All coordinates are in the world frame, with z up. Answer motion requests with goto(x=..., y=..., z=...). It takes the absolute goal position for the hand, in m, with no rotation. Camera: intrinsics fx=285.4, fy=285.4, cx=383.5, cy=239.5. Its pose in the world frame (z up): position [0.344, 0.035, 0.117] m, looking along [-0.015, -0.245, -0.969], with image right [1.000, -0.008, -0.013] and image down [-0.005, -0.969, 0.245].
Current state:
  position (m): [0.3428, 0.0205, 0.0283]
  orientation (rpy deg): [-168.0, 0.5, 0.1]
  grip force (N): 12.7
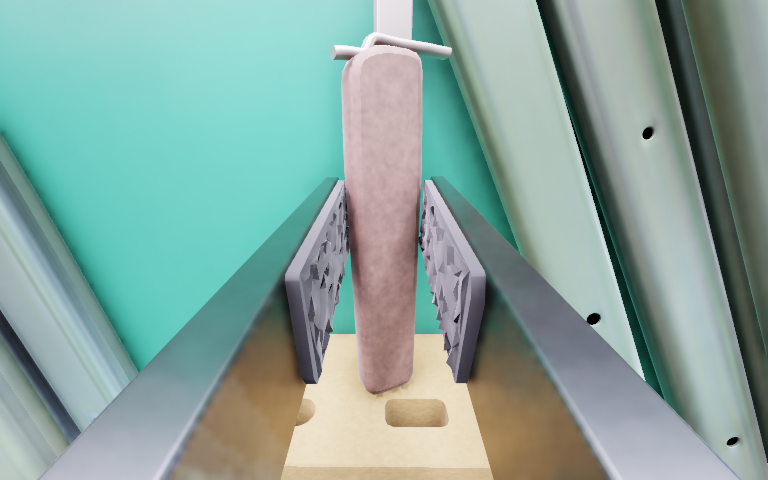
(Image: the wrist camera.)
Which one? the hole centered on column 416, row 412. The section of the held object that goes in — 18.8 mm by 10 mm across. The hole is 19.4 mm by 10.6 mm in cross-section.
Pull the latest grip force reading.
12.7 N
